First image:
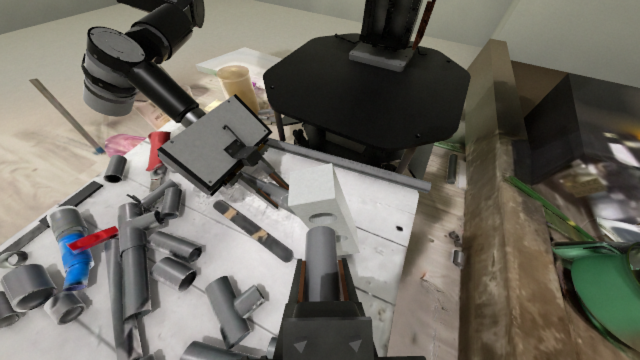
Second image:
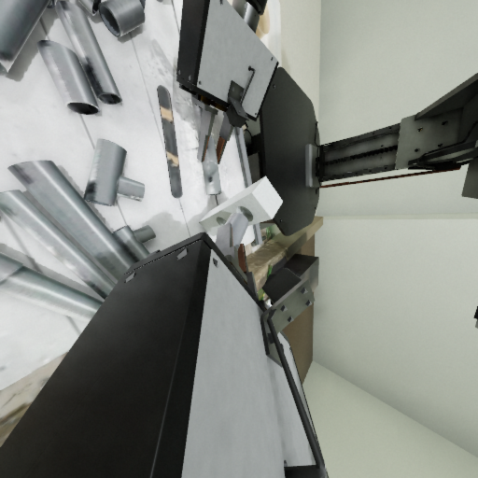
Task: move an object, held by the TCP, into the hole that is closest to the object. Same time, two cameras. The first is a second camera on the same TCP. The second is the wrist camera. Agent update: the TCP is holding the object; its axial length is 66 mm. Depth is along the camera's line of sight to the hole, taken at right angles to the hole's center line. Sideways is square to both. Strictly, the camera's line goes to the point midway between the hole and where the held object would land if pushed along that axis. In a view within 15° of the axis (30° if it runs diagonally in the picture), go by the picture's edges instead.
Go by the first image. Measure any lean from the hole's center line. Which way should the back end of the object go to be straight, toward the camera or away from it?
Away from the camera, by 15°.
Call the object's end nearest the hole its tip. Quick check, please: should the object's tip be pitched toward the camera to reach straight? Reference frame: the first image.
Yes
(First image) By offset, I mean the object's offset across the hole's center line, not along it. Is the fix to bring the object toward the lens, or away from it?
Away from the lens, 3.2 mm.
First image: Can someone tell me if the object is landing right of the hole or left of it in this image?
It's landing left of it.
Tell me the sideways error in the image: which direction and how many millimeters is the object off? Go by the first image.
Left, 2.7 mm
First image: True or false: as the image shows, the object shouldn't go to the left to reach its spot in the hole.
True
